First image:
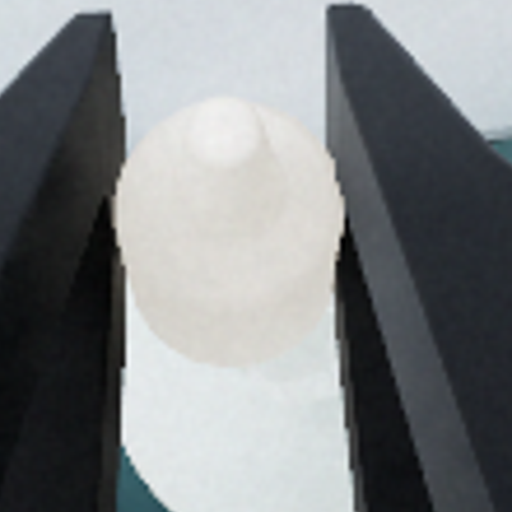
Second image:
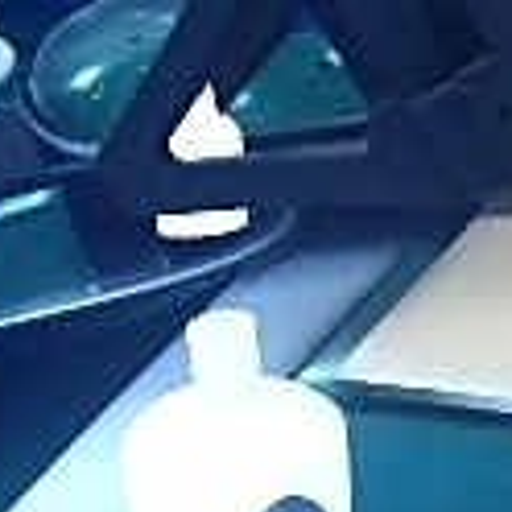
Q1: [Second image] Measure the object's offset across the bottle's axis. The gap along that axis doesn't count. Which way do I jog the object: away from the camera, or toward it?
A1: away

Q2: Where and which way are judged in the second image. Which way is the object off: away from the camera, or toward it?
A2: toward

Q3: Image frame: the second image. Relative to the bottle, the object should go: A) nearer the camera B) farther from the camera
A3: B

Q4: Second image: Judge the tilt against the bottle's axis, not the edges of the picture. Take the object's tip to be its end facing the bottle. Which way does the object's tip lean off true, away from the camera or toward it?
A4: Toward

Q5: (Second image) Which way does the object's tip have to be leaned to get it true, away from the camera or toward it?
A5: Away

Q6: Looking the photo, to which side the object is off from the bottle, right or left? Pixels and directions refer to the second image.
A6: Left

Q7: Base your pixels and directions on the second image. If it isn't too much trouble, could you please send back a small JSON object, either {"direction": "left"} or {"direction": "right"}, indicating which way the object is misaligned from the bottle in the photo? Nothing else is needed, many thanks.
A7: {"direction": "left"}
